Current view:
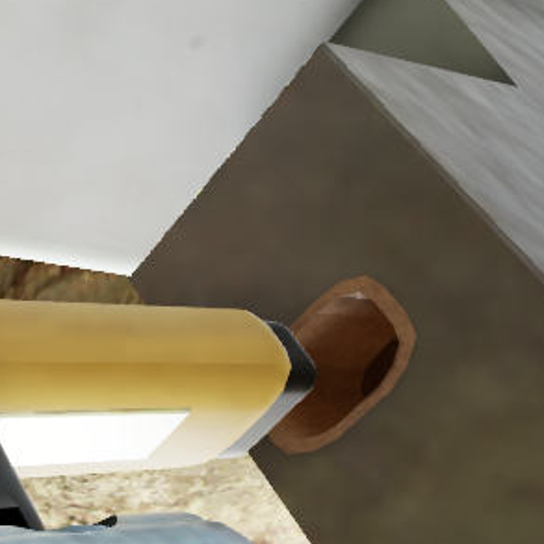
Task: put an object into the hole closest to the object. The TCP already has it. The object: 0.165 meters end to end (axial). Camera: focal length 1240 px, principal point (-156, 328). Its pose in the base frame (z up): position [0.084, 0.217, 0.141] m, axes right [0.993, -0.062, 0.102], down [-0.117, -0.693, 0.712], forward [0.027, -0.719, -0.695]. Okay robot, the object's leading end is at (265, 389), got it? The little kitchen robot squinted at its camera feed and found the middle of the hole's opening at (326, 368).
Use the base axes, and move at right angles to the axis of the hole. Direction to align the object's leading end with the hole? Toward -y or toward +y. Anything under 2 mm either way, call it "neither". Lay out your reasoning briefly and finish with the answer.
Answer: Move toward the bottom of the picture ≈ -1.8 mm, along [-0.10, -0.66, 0.75]
Move further from the camera ≈ 4.6 mm, along [-0.55, -0.59, -0.59]
y: -1.8 × -0.66 + 4.6 × -0.59 = -1.5 mm
=> neither
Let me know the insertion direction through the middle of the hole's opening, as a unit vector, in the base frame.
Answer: [0.83, -0.47, -0.30]
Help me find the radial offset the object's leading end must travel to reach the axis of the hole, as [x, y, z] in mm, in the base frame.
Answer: [-2.4, -1.5, -4.1]
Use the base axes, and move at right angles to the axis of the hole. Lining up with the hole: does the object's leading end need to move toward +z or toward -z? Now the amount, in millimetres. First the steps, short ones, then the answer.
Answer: Move toward the bottom of the picture ≈ -1.8 mm, along [-0.10, -0.66, 0.75]
Move further from the camera ≈ 4.6 mm, along [-0.55, -0.59, -0.59]
z: -1.8 × 0.75 + 4.6 × -0.59 = -4.1 mm
=> -z, 4.1 mm
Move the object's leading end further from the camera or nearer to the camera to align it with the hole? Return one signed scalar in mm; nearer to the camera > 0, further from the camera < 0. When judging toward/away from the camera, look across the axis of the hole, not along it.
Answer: -4.6
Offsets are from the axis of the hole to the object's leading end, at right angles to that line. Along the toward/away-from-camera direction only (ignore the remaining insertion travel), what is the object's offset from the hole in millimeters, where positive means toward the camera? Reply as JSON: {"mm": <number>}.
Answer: {"mm": 4.6}
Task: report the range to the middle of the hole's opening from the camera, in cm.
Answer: 12.8 cm
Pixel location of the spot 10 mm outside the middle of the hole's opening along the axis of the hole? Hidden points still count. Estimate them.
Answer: (260, 369)
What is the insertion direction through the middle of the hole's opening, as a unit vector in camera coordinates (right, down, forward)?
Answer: [0.82, 0.01, 0.57]
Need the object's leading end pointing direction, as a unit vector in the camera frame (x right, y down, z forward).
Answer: [0.83, 0.02, 0.55]
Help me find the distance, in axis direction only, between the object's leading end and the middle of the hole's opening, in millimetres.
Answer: 15.7 mm
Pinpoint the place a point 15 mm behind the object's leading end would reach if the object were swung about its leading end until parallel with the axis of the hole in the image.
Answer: (145, 393)
